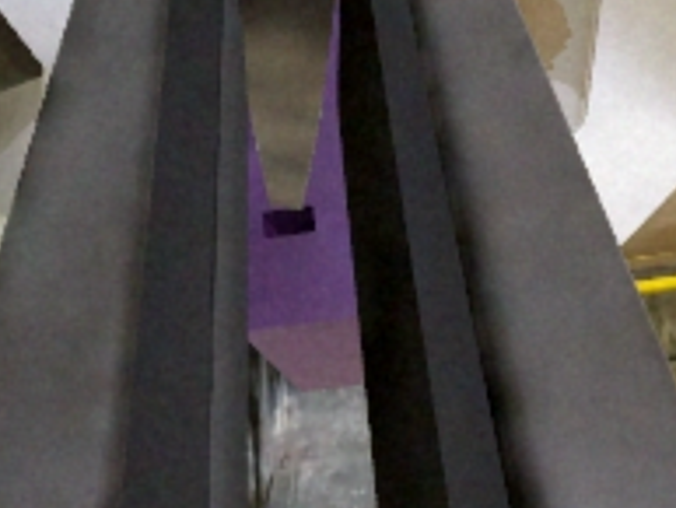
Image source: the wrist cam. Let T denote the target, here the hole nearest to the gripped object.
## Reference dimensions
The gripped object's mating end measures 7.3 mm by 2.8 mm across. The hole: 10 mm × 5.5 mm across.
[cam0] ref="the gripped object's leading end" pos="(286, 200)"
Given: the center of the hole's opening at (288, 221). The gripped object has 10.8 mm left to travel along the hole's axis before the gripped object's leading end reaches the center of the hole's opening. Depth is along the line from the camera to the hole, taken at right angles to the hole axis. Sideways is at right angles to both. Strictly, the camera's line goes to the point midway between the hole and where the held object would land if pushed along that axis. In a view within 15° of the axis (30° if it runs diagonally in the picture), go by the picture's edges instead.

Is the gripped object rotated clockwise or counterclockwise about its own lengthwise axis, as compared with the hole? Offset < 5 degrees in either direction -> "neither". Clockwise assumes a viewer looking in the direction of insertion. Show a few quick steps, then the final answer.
Across its leading end, its midline runs from (269, 198) to (303, 203)
Matched to the hole, that would run from (269, 202) to (303, 199)
So it's rolled about 14° clockwise
Answer: clockwise

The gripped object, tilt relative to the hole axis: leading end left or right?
left

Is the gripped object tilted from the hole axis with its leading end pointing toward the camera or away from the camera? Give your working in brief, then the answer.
If it were straight, the gripped object would be seen about 26° from end-on
It's seen about 9° from end-on
Its rear end leans 26 - 9 = 17° toward the camera, so its leading end points away from the camera
Answer: away

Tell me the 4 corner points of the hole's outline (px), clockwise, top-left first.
(262, 212), (313, 204), (315, 231), (263, 239)

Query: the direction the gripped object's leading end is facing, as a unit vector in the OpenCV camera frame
[0.01, 0.28, 0.96]

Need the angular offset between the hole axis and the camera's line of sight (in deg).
25

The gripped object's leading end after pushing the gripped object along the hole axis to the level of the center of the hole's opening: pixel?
(299, 222)

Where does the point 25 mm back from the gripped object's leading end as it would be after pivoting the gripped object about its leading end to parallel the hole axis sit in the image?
(250, 140)

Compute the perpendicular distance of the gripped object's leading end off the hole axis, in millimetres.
2.1
